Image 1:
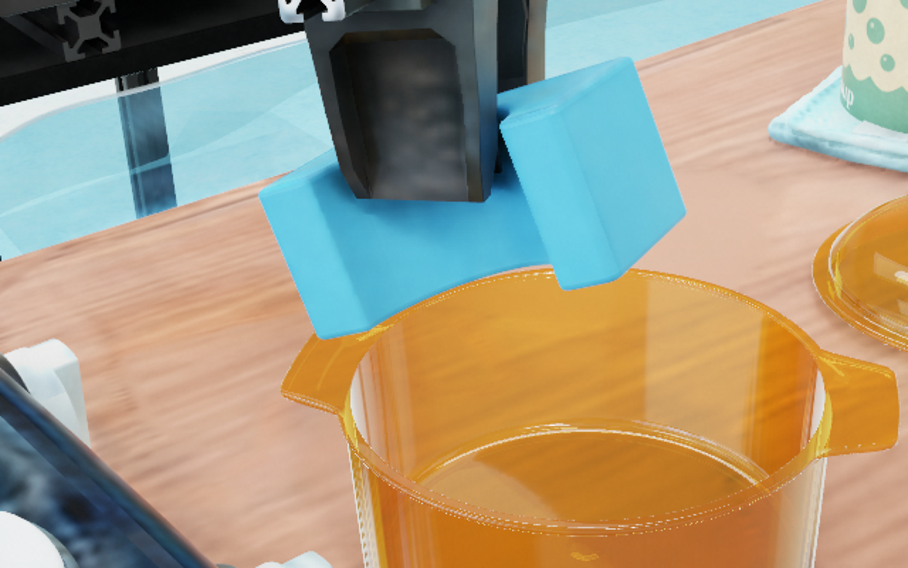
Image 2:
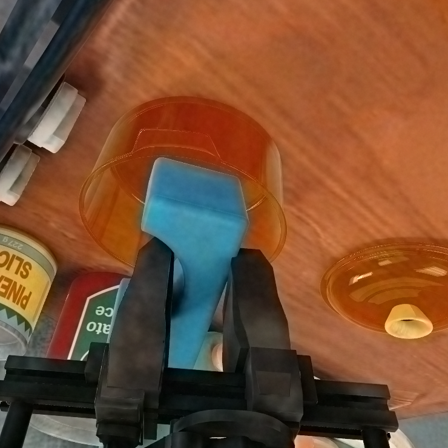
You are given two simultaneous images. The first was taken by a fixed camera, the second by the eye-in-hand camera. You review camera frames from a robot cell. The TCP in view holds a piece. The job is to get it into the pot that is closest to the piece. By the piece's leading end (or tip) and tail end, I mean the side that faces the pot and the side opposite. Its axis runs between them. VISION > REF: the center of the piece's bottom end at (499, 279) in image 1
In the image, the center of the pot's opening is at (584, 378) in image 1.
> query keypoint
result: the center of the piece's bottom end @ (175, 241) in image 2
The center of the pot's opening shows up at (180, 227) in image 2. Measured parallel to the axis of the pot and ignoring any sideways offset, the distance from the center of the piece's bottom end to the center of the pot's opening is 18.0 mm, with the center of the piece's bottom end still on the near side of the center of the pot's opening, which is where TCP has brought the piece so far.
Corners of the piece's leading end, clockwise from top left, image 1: (314, 344), (404, 277), (693, 212), (618, 283)
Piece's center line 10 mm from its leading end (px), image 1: (478, 227)
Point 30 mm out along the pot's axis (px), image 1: (582, 226)
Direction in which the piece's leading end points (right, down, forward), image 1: [0.36, 0.91, 0.22]
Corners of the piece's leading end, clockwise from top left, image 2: (156, 154), (241, 177), (191, 315), (115, 298)
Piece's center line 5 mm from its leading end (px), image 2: (174, 248)
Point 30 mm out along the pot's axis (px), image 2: (167, 290)
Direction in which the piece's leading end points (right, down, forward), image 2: [0.01, -0.38, 0.92]
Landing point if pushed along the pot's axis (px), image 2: (182, 204)
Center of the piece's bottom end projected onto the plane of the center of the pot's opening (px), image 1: (502, 367)

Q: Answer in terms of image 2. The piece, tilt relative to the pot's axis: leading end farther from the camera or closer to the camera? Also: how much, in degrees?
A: 22° farther

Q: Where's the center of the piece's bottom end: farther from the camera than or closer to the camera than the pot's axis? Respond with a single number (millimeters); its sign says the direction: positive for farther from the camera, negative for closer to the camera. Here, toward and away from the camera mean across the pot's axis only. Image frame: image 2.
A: -15

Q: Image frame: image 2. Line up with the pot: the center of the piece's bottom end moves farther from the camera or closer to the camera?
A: Farther

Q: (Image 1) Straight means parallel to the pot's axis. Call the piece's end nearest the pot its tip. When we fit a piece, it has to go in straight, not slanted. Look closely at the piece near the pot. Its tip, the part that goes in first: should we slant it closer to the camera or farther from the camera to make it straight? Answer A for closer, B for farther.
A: B

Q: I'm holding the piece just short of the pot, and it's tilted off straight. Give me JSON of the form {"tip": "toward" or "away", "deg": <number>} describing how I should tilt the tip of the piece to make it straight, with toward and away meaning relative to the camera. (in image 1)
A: {"tip": "away", "deg": 13}

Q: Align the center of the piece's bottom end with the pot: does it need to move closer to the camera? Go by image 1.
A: Yes
